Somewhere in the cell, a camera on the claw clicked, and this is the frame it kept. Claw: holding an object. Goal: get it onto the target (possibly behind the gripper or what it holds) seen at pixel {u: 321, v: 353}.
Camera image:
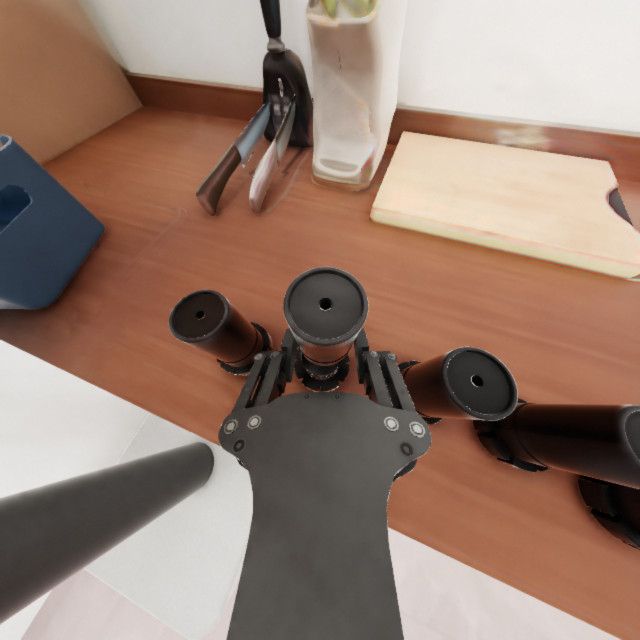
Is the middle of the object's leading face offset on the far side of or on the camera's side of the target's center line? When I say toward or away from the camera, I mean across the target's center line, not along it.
far side
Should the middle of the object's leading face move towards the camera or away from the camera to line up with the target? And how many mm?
10.5 mm towards
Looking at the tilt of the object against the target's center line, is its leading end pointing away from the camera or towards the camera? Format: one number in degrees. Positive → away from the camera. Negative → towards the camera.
+5
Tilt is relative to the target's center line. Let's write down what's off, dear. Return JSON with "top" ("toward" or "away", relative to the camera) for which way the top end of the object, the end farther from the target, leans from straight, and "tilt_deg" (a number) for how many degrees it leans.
{"top": "toward", "tilt_deg": 5}
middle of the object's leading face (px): (324,339)
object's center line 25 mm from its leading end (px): (324,331)
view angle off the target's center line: 14 degrees
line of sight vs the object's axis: 13 degrees
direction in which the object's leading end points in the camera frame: [0.02, 0.33, 0.94]
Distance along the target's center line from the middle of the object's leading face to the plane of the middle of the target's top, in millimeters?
Can't tell exactly when looking along the axis: roughly 0 to 14 mm. A side view would help.
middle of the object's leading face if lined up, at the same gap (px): (321,352)
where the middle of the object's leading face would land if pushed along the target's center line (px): (324,342)
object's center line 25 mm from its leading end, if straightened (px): (324,328)
